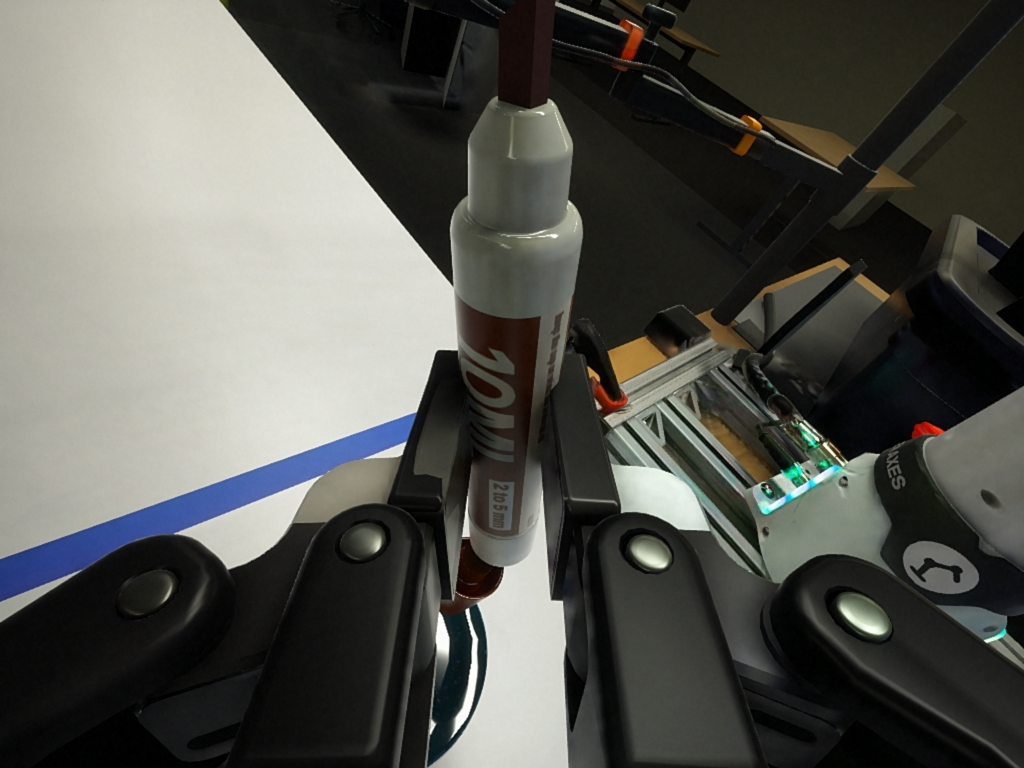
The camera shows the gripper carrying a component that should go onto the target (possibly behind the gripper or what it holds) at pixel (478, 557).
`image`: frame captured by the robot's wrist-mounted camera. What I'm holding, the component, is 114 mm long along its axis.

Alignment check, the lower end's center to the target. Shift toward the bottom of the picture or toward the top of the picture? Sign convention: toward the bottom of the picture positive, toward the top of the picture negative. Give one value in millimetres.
5.0

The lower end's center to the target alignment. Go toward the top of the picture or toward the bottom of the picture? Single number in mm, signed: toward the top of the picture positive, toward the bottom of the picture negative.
-5.0

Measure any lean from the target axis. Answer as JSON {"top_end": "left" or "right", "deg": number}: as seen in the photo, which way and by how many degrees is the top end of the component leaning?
{"top_end": "left", "deg": 19}

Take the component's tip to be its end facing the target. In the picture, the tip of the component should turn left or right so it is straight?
left

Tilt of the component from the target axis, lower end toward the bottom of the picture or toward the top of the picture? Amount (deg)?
down, 1°

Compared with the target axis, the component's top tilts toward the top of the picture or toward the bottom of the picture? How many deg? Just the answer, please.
up, 1°

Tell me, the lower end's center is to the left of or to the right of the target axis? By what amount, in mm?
right, 5.0 mm
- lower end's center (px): (502, 534)
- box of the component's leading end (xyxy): [469, 504, 535, 567]
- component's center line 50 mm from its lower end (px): (508, 418)
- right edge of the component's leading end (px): (535, 534)
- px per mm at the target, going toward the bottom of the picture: 3.7
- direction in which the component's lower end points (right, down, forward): [-0.04, 0.68, 0.73]
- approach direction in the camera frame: [-0.36, 0.63, 0.69]
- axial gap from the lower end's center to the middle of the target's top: 5.1 mm
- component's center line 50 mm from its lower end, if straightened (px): (591, 432)
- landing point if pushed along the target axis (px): (496, 541)
